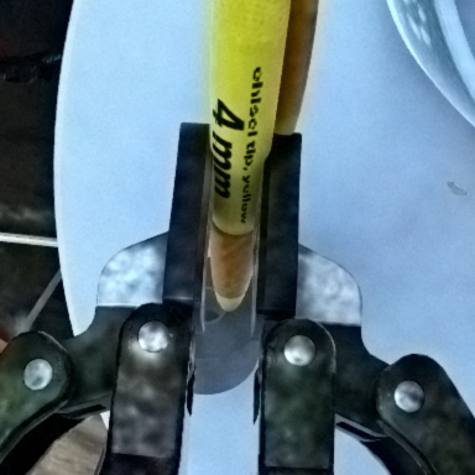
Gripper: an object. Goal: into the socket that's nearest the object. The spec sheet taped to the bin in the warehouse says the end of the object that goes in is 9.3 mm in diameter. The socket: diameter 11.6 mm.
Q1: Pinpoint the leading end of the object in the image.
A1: (229, 304)

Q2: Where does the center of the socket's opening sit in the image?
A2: (205, 305)

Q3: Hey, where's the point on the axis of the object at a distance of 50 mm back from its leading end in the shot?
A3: (235, 214)

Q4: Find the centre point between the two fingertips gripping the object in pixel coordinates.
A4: (241, 156)

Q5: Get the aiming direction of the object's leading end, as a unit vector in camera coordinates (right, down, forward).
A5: [-0.02, 0.40, 0.92]

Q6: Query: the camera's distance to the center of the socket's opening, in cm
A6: 17.8 cm

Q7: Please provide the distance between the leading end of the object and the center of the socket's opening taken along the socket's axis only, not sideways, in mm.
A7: 1.4 mm

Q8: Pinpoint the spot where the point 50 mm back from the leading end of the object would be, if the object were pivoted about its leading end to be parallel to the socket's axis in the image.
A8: (233, 191)

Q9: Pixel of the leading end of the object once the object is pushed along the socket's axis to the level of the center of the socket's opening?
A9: (228, 306)

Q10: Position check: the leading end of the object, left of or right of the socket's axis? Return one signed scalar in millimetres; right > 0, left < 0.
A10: +7.2

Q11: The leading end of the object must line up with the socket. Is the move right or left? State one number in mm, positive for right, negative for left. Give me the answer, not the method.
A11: -7.2

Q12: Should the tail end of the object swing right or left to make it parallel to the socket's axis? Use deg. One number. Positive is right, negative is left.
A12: 0

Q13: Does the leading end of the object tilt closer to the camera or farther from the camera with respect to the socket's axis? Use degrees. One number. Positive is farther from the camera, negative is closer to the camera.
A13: +8
